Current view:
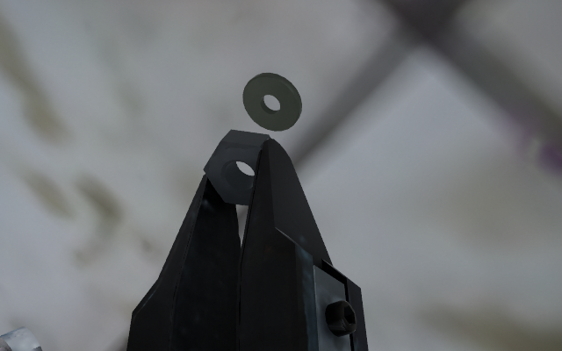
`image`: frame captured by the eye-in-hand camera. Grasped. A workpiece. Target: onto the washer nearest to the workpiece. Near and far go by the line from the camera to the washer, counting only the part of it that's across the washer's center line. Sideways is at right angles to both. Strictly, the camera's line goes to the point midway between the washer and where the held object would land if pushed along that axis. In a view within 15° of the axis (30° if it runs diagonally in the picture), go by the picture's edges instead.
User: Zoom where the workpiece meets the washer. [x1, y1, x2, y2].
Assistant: [180, 50, 350, 220]
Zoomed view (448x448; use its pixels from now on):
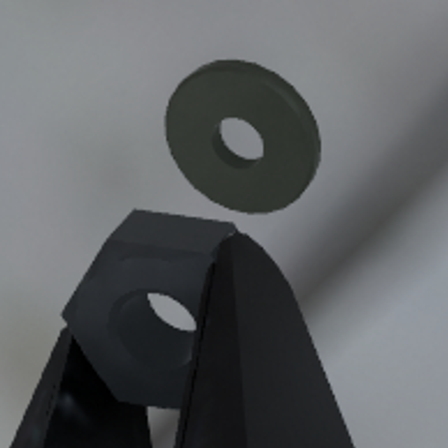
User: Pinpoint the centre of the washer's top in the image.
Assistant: [237, 144]
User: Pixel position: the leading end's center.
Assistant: [187, 291]
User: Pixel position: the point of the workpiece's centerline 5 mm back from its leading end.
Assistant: [168, 318]
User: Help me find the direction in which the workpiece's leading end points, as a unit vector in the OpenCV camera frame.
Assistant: [0.28, -0.46, 0.85]
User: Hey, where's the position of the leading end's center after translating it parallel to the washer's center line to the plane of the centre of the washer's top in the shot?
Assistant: [283, 172]
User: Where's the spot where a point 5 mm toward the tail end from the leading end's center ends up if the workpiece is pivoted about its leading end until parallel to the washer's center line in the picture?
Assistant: [162, 323]
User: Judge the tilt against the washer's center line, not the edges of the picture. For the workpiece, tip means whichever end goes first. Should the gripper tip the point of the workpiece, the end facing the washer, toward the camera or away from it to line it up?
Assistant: Toward the camera
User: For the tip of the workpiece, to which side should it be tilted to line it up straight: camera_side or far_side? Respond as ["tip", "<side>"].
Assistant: ["tip", "camera_side"]
